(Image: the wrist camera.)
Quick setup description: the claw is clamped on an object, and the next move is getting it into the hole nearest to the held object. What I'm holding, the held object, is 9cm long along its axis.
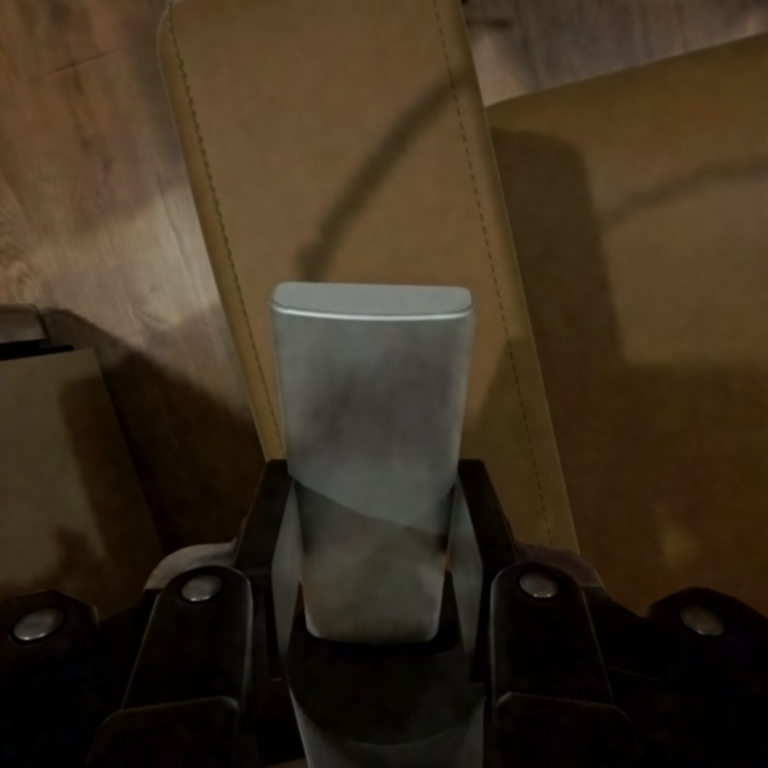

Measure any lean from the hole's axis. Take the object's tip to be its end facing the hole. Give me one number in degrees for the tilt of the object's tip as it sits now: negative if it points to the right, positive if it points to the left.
+4°

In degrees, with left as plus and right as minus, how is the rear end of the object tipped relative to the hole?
-4°

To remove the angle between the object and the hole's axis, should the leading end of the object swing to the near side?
yes

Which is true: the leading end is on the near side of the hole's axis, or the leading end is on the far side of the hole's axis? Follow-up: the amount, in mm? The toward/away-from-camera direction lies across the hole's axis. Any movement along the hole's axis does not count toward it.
far side, 1 mm

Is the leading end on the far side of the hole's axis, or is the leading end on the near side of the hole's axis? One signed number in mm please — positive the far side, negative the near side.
1
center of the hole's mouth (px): (391, 637)
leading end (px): (372, 627)
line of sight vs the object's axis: 31 degrees
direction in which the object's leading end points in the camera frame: [-0.01, 0.80, 0.60]
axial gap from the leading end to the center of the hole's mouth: 4 mm
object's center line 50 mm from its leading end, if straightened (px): (349, 459)
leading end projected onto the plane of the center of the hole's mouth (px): (373, 637)
